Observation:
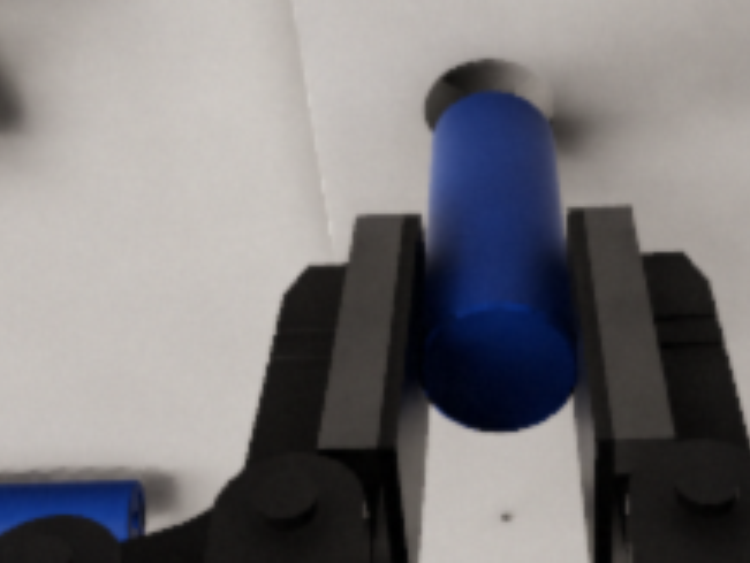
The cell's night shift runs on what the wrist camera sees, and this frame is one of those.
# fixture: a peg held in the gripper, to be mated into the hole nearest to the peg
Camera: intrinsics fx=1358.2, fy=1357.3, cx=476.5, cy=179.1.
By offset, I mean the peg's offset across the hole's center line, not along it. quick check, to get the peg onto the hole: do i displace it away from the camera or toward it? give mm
toward the camera, 2 mm
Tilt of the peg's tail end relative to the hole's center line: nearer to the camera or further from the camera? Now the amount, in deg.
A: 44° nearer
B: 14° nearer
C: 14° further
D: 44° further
B
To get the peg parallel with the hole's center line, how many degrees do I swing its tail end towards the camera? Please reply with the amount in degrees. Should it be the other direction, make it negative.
-14
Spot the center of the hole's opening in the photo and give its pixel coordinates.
(488, 110)
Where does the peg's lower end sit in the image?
(492, 145)
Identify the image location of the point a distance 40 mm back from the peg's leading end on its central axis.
(497, 320)
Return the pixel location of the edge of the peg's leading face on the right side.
(554, 142)
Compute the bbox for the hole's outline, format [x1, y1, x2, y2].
[425, 59, 552, 157]
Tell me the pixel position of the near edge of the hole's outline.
(486, 59)
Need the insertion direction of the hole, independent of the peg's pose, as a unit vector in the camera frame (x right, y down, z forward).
[-0.02, -0.68, 0.73]
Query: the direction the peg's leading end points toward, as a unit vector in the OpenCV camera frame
[0.00, -0.48, 0.88]
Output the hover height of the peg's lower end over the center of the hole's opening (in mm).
5 mm
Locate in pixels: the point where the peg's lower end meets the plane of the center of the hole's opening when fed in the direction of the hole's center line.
(491, 119)
